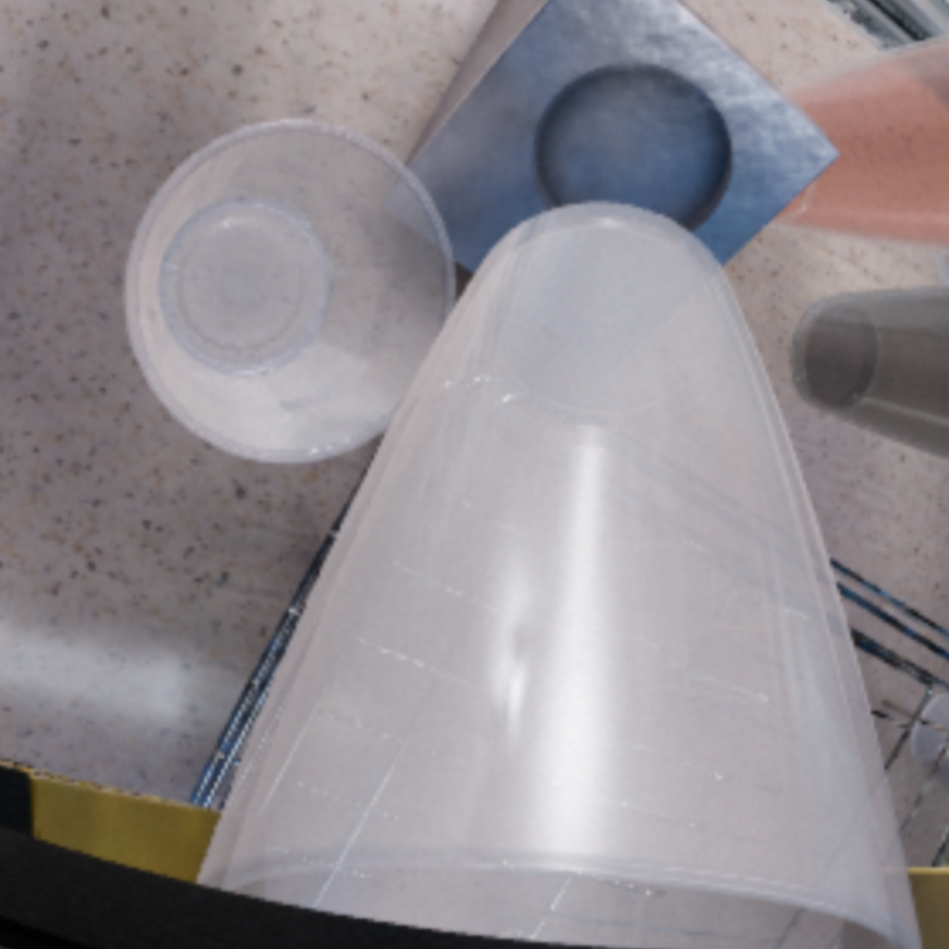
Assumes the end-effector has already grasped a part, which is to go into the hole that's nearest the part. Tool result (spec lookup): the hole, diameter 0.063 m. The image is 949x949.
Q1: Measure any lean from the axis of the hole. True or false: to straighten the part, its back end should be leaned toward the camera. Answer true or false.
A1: true
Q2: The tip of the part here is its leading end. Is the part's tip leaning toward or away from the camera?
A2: It's leaning toward the camera.
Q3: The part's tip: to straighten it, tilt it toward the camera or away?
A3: Away, by 4°.
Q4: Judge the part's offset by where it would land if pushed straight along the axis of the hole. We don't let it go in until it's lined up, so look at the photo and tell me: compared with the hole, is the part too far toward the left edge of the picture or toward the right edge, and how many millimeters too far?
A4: Toward the left edge, 7.1 mm
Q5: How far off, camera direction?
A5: 5.1 mm too far from the camera.
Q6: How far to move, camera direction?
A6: 5.1 mm toward the camera.
